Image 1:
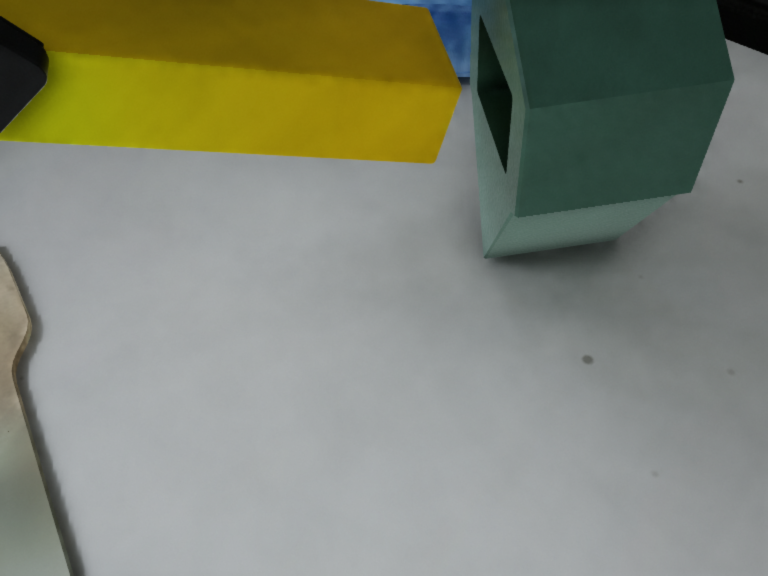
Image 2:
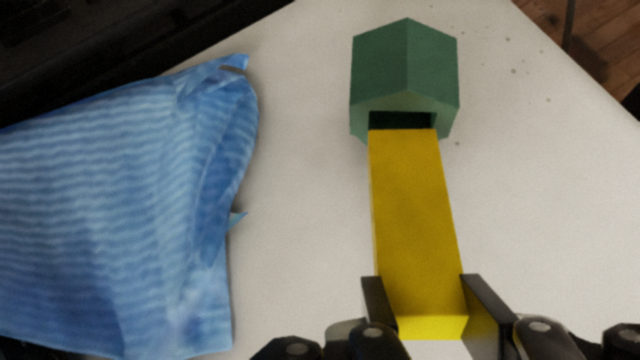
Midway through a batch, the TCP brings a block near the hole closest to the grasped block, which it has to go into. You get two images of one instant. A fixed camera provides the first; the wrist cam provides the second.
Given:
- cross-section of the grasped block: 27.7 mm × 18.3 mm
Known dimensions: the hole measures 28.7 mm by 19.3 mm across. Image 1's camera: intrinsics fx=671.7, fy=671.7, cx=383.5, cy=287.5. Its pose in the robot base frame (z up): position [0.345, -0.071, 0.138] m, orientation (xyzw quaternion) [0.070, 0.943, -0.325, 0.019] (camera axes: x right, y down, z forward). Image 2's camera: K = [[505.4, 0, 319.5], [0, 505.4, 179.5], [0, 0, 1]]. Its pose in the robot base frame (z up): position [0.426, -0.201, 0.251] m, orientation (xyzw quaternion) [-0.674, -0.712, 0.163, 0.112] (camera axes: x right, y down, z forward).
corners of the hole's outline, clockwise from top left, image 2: (369, 110), (437, 112), (431, 133), (367, 131)
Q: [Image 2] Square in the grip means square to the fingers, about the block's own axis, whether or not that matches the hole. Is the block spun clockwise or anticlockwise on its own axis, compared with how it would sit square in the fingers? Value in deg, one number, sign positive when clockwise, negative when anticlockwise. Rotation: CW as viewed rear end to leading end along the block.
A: -1
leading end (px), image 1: (432, 85)
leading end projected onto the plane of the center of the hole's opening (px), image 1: (492, 76)
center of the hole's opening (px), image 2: (401, 122)
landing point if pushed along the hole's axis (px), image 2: (400, 118)
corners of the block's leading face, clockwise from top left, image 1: (429, 6), (464, 87), (435, 166), (406, 83)
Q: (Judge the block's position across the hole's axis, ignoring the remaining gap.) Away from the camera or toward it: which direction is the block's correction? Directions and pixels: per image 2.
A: Away from the camera.
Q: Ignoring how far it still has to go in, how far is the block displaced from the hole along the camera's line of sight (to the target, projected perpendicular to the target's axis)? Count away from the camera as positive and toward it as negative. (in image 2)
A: -3.6 mm
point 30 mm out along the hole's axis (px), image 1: (347, 114)
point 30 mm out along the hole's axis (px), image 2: (400, 185)
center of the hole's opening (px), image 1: (492, 93)
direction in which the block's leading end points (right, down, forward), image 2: [0.01, -0.76, 0.65]
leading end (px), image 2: (400, 143)
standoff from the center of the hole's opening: 0.0123 m
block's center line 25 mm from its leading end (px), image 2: (405, 189)
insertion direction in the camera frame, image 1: [0.99, -0.14, 0.01]
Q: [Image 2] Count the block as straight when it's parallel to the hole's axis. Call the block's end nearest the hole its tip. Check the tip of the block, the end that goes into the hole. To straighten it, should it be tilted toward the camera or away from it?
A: Toward the camera
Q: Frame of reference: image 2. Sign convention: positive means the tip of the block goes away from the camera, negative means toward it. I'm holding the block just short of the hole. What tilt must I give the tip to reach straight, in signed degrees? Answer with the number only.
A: -17
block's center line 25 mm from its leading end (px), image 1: (309, 74)
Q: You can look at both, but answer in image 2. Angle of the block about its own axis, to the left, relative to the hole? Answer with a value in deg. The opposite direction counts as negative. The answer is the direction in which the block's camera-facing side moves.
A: 0
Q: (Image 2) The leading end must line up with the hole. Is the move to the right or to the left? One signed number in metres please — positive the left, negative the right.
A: -0.0004
